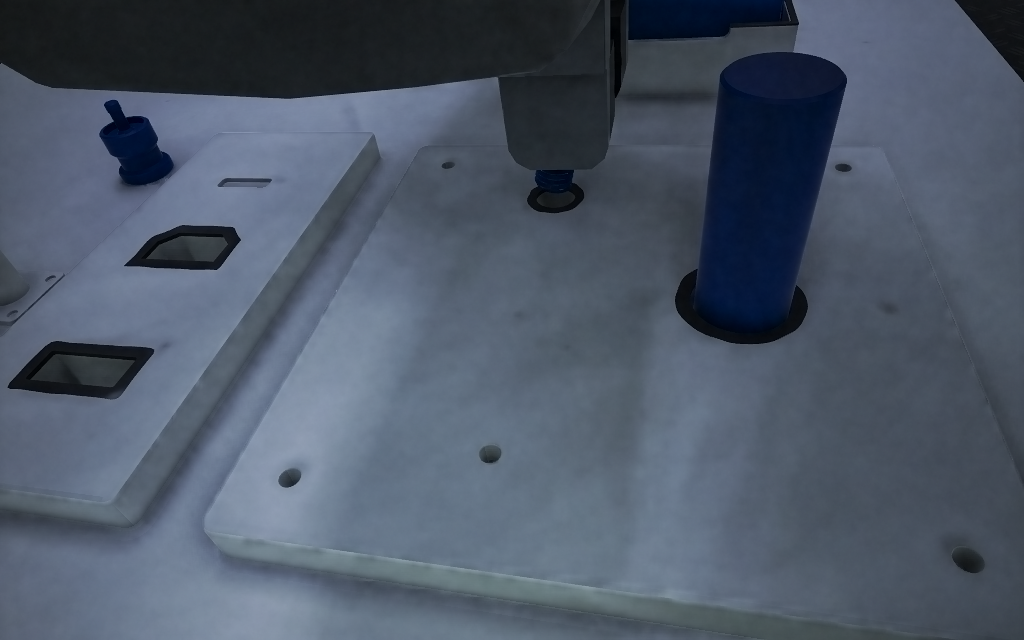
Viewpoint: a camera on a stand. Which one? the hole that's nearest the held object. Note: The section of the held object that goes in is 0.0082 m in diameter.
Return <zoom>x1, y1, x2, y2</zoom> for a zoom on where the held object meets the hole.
<zoom>510, 140, 610, 240</zoom>
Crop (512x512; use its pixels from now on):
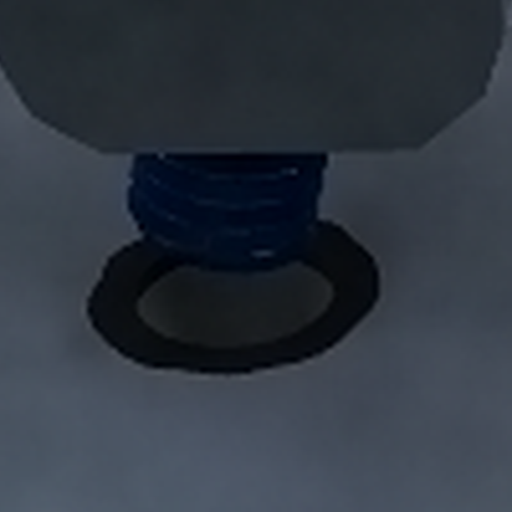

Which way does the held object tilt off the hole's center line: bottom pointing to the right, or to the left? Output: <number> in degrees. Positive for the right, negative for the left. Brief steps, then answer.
Bottom at (219, 221)
10 mm back along its center line: (252, 12)
If it were straight, that would be at (204, 9)
The difference has a component of 47.8 px to the right
At about 24.53 px/mm, that's 47.8 / 24.53 = 1.9 mm
Its back end leans asin(1.9 / 10) = 11° that way, so its bottom points to the left
So: -11
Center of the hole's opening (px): (234, 289)
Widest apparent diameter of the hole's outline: 203 px
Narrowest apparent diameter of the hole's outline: 110 px
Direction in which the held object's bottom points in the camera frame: [-0.09, 0.71, 0.70]
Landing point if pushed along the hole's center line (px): (224, 287)
